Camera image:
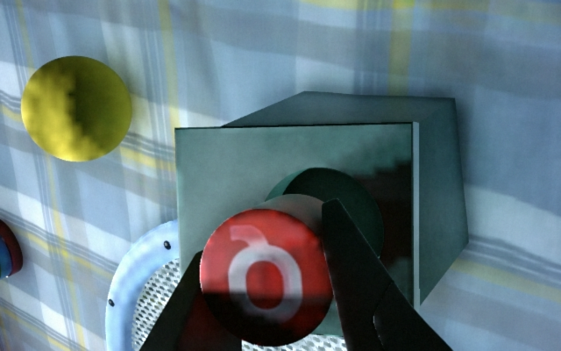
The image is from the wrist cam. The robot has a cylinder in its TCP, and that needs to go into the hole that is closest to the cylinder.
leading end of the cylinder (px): [297, 250]
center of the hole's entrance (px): [319, 231]
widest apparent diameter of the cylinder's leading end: 116 px
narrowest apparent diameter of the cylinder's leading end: 109 px
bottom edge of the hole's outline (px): [319, 293]
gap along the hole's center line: 0.7 mm
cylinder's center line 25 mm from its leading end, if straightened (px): [268, 274]
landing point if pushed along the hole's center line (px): [297, 250]
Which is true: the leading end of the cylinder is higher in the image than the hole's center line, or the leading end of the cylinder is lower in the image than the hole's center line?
lower
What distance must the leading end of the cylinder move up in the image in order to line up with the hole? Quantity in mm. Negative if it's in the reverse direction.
+5.2
